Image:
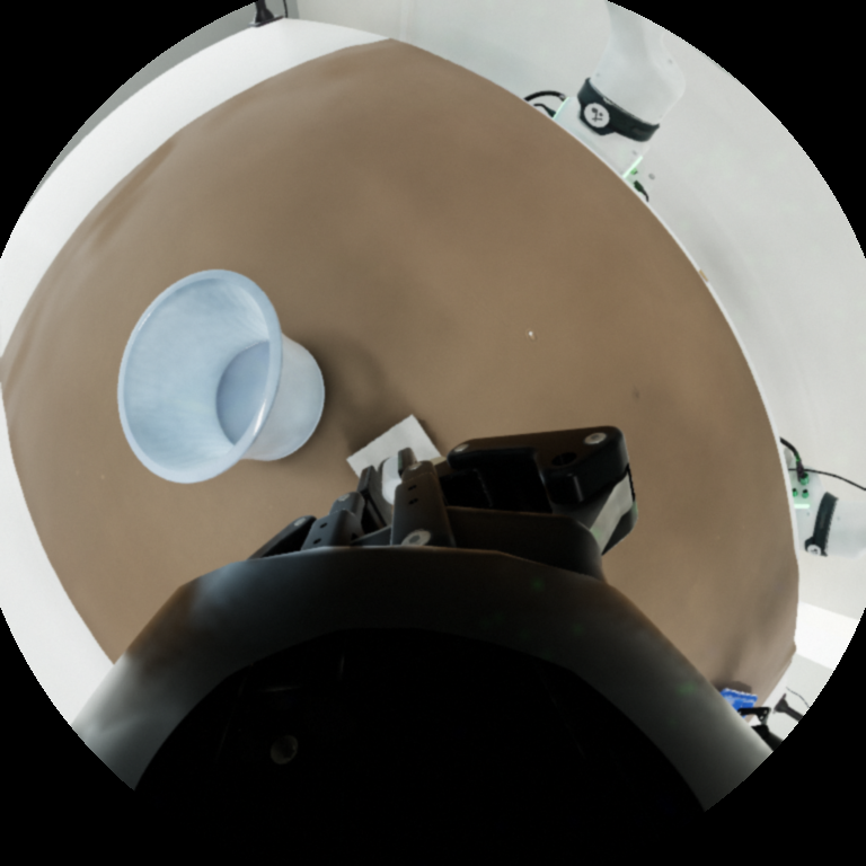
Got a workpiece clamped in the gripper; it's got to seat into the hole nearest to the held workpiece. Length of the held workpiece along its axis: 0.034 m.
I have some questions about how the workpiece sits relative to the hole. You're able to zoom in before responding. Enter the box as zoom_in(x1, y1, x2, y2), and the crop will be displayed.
zoom_in(340, 390, 460, 510)
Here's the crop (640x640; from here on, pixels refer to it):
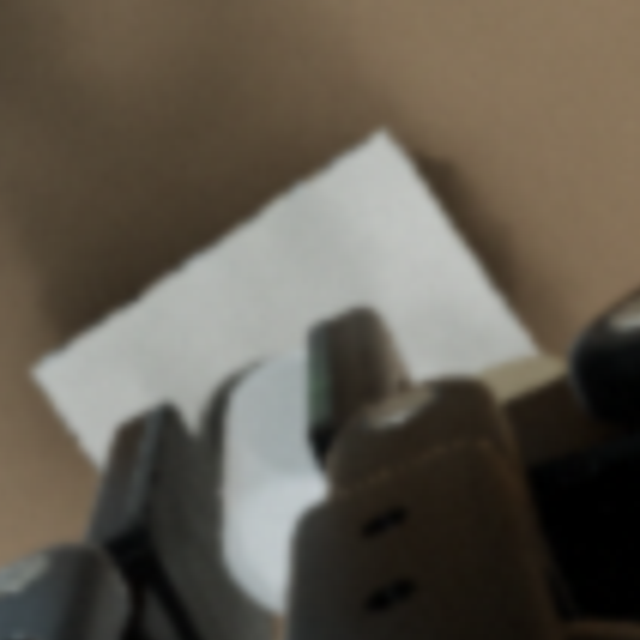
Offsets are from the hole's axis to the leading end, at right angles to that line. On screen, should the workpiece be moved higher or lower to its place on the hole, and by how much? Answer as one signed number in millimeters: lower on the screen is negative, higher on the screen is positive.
-2 mm
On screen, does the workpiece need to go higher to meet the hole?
No
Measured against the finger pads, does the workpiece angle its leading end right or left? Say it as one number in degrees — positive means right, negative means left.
0
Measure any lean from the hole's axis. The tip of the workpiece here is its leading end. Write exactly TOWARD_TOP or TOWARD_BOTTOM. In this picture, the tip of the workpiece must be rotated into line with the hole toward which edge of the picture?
TOWARD_BOTTOM
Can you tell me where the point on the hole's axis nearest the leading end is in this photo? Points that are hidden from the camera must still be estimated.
(279, 439)
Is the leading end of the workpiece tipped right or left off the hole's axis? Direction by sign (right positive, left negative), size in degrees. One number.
-1
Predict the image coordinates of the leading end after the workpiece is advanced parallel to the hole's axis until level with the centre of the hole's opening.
(305, 417)
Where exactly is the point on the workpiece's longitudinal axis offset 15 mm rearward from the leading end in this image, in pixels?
(308, 470)
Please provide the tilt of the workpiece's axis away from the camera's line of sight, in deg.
19
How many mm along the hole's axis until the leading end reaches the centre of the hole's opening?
Hard to tell from nearly end-on: probably 0 to 18 mm. A look from the side would help.
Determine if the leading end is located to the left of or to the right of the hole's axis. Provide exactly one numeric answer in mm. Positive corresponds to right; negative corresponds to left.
3
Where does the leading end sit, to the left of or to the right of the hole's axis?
Right
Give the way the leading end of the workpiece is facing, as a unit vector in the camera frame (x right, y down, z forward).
[-0.13, -0.21, 0.97]
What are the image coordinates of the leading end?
(304, 419)
